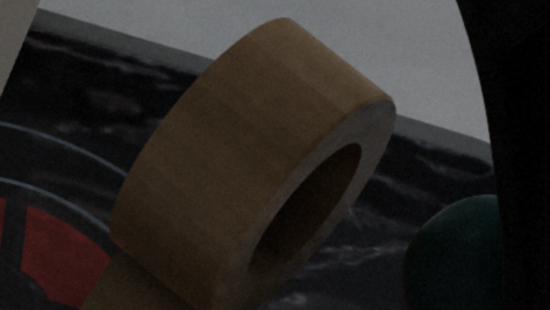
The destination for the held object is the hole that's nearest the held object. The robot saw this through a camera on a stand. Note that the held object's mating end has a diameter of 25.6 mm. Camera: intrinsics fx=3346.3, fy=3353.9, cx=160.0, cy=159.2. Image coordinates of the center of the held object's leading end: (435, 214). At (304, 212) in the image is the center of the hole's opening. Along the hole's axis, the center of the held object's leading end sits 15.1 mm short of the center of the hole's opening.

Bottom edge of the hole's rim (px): (250, 281)
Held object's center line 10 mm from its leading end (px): (475, 266)
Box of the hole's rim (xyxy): [247, 143, 361, 281]
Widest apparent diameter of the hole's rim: 175 px
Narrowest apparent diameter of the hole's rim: 43 px
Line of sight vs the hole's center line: 76°
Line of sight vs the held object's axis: 89°
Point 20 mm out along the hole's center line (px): (404, 293)
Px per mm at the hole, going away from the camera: 1.6
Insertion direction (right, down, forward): [-0.74, -0.60, 0.29]
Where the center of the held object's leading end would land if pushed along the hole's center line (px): (360, 155)

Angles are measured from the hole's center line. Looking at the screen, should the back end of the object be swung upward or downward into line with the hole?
upward

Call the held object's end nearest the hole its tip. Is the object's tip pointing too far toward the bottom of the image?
No

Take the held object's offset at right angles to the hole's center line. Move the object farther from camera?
No

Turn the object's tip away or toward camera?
away
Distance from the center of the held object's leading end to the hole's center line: 13.1 mm
